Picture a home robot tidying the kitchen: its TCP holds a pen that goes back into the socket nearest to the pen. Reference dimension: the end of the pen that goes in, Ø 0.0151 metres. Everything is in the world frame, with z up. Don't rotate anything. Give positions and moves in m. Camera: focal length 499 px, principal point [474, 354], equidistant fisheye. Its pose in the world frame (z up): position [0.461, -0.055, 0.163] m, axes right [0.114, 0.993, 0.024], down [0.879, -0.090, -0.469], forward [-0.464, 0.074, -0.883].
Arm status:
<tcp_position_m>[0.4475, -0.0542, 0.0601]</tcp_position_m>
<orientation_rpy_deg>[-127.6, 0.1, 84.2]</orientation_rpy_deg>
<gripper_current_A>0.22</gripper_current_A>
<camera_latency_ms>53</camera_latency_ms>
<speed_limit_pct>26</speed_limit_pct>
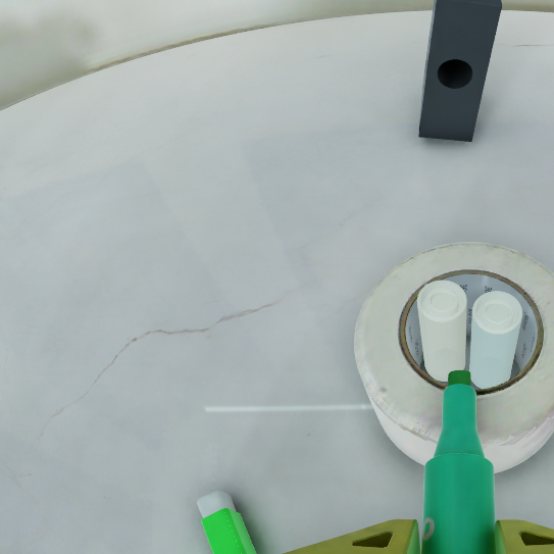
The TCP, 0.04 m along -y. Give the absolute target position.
[0.4475, -0.0942, 0.0601]
